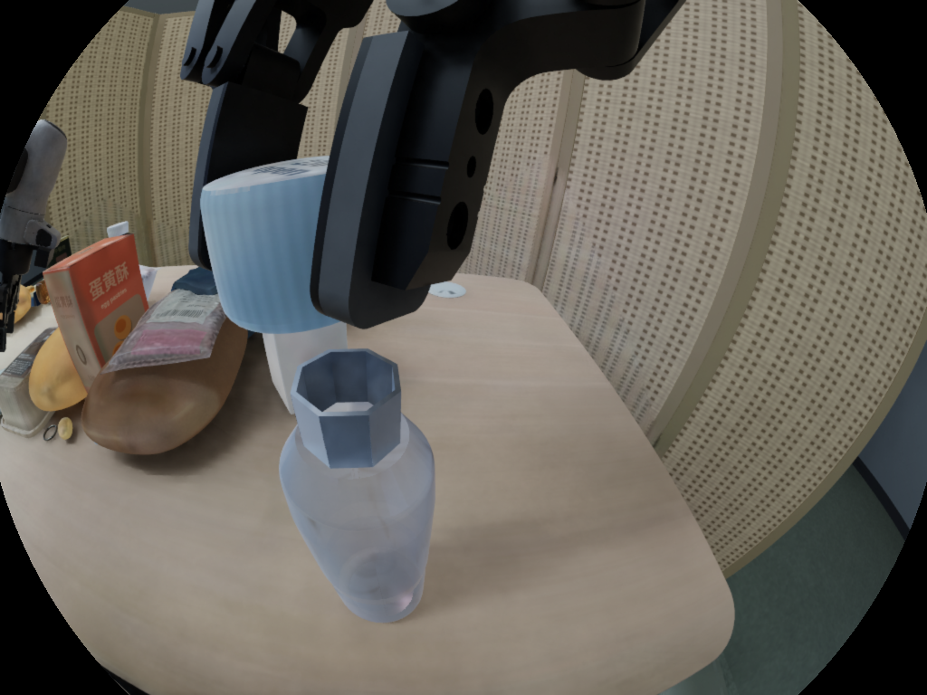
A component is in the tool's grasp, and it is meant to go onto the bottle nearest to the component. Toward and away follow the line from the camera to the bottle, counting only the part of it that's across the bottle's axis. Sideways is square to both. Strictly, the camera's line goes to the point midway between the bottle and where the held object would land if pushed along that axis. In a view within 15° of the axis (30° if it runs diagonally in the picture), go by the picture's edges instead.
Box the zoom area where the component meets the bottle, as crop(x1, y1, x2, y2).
crop(110, 80, 530, 500)
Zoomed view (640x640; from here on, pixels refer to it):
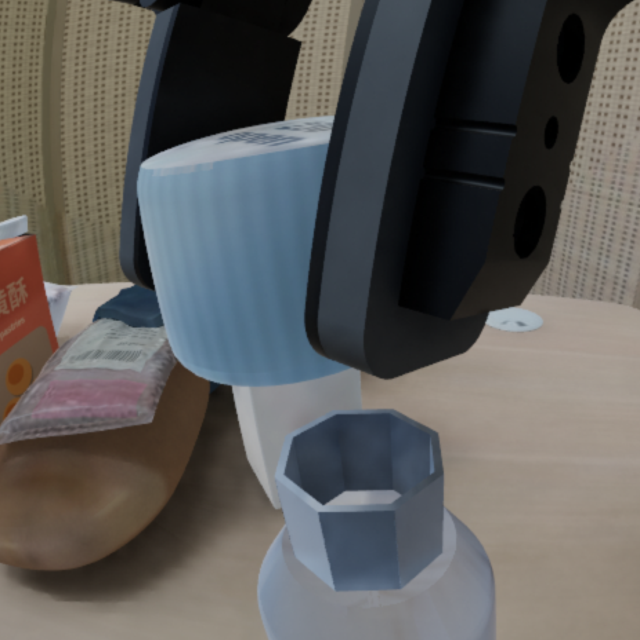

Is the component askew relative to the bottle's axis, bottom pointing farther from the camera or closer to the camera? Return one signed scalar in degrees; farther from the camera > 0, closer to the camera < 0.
5

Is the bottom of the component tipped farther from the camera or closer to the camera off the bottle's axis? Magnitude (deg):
farther, 5°

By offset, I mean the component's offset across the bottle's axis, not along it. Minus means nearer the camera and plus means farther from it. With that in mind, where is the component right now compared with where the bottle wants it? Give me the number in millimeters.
-4 mm
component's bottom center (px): [300, 309]
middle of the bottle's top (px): [359, 454]
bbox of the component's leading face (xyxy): [173, 259, 433, 389]
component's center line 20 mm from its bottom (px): [280, 151]
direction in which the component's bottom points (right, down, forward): [-0.08, 0.78, 0.61]
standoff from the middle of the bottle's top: 27 mm
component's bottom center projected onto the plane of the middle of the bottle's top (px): [319, 476]
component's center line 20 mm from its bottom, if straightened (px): [297, 148]
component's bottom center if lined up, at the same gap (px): [351, 294]
